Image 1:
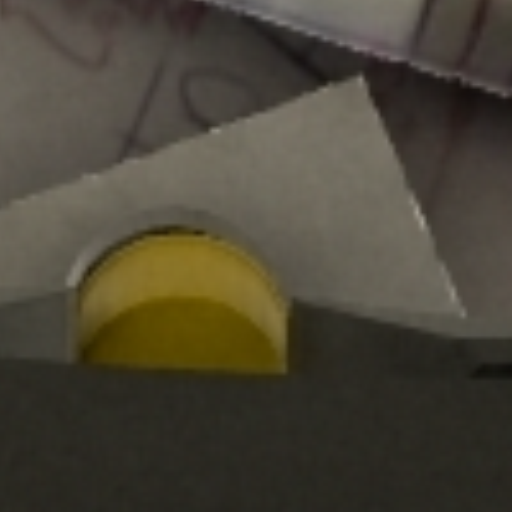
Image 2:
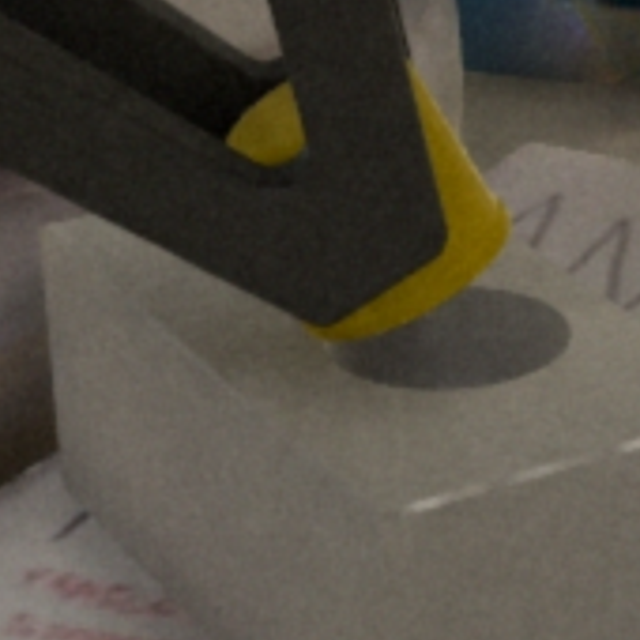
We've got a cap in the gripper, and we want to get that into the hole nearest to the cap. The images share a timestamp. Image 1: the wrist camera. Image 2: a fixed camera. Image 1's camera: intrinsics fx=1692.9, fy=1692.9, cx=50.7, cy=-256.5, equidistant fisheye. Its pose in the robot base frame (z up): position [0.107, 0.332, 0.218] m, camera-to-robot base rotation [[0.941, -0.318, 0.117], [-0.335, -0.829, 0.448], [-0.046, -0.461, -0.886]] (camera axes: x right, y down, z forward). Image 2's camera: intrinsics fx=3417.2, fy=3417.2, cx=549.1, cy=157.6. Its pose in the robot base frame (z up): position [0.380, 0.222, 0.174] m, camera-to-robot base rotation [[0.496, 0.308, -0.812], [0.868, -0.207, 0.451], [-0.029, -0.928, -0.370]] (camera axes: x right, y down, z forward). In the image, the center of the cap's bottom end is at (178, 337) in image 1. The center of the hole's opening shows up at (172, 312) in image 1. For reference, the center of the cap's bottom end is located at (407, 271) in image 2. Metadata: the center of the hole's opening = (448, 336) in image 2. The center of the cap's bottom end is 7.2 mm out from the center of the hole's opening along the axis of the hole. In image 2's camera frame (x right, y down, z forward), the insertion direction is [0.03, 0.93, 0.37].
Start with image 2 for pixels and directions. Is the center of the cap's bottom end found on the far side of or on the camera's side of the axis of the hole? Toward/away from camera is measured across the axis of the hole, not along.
Camera's side

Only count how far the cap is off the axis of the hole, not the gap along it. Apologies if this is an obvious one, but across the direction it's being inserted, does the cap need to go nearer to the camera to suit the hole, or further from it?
further

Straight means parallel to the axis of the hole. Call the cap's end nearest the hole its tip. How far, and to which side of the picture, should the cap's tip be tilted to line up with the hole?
24° to the left

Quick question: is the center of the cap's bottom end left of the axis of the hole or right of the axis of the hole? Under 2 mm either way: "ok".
Left

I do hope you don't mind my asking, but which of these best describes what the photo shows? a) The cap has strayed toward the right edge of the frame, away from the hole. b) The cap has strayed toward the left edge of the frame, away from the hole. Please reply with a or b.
b
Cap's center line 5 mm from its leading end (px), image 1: (179, 352)
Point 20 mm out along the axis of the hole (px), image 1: (177, 282)
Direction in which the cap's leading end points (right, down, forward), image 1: [0.07, 0.05, 1.00]
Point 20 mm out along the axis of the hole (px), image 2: (439, 138)
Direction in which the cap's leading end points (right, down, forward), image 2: [0.44, 0.82, 0.37]
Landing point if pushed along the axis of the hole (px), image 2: (410, 342)
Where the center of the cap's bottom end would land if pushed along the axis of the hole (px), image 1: (177, 346)
